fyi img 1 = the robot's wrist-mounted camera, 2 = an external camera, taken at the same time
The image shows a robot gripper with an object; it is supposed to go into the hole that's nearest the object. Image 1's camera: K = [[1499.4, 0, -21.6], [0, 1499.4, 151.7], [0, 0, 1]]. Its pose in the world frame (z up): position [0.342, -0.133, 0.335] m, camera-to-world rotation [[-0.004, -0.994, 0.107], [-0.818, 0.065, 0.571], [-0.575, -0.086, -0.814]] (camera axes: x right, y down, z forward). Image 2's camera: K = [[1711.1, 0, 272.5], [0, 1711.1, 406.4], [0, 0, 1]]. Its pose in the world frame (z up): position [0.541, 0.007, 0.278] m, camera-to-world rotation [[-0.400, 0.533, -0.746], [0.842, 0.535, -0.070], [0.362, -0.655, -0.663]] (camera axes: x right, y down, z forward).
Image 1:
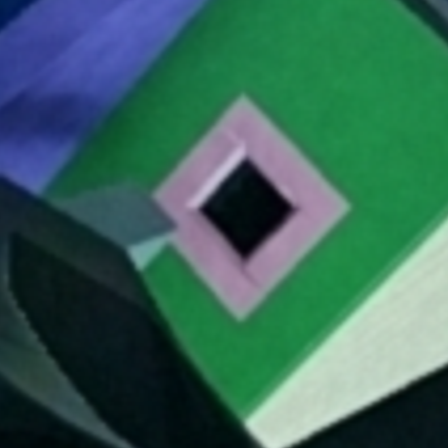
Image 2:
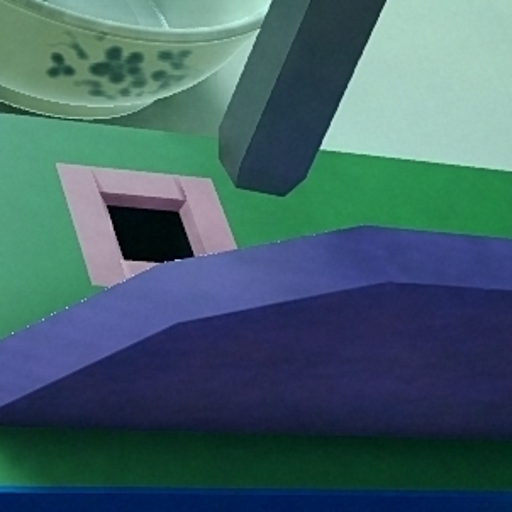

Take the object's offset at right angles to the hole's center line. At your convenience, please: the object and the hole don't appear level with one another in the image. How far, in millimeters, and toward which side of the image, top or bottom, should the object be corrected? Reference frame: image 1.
Toward the top, 3.9 mm
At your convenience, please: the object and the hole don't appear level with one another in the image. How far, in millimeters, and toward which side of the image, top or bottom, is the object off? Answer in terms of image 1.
Toward the bottom, 3.9 mm
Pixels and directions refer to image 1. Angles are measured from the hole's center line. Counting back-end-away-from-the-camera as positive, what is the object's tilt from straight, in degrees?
-5.6 degrees
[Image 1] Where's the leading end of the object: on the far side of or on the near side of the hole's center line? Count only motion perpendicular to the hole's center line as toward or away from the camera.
far side
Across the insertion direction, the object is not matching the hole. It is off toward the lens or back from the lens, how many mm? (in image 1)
Back from the lens, 8.3 mm.
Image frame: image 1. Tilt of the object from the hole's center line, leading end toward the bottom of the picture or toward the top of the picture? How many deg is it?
up, 10.5°
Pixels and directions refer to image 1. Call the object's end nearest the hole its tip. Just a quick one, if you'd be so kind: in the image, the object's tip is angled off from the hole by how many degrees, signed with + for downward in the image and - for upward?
-10.5°
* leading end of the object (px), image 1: (144, 223)
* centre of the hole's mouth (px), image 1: (241, 207)
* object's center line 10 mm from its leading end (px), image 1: (115, 233)
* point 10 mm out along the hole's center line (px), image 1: (211, 203)
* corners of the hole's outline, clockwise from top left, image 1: (242, 148), (297, 206), (240, 266), (188, 207)
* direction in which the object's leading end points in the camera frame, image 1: [0.51, -0.11, 0.86]
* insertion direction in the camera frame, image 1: [0.57, 0.09, 0.81]
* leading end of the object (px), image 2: (251, 179)
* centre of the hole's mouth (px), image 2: (154, 229)
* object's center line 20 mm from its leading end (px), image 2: (308, 47)
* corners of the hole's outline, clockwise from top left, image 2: (102, 194), (184, 202), (207, 263), (123, 257)
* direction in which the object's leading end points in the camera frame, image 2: [-0.37, 0.78, 0.50]
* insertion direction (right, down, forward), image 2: [-0.36, 0.66, 0.66]
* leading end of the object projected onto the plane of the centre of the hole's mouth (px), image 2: (215, 253)
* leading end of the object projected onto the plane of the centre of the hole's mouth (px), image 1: (189, 227)
